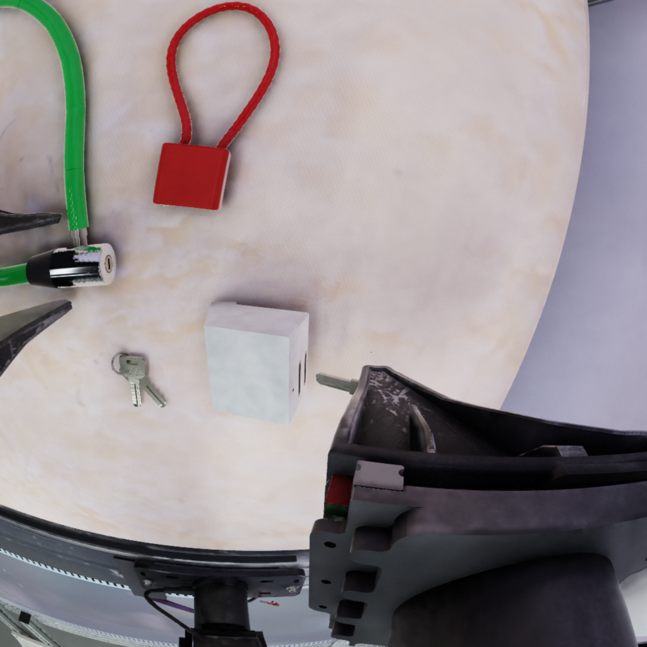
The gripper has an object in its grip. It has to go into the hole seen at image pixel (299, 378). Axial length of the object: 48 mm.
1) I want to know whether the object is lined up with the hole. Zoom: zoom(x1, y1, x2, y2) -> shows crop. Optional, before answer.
zoom(260, 320, 370, 430)
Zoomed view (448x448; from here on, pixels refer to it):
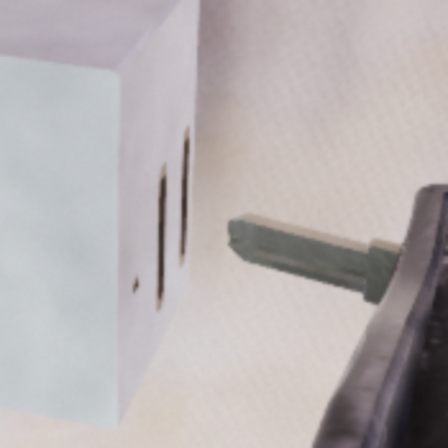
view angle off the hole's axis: 77°
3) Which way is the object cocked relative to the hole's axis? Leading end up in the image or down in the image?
up
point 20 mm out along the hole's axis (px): (314, 262)
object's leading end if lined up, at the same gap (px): (237, 251)
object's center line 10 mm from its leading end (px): (304, 252)
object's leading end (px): (229, 232)
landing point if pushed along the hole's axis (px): (150, 219)
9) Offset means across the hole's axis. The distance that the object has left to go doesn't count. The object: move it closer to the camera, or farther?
Farther
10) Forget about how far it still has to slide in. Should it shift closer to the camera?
No
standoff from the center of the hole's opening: 10.1 mm
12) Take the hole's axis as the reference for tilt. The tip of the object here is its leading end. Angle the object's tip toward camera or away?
toward
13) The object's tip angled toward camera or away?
away
